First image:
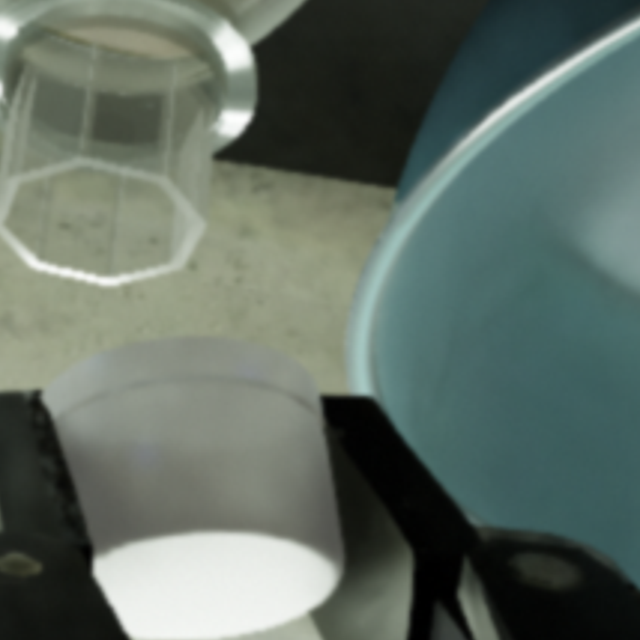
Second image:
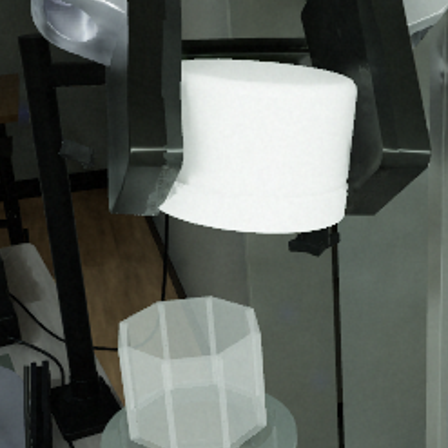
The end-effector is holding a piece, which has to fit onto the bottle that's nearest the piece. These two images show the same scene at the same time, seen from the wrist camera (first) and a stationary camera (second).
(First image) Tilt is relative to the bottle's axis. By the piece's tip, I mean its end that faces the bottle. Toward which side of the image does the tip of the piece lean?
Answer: Left

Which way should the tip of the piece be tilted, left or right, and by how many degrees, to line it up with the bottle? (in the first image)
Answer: Right, 10 degrees

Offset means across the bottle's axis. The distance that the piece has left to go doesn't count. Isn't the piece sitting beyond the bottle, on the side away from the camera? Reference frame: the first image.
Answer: Yes

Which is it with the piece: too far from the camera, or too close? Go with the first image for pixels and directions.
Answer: Too far from the camera, 3 mm.

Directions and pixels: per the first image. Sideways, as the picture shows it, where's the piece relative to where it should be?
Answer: Too far right
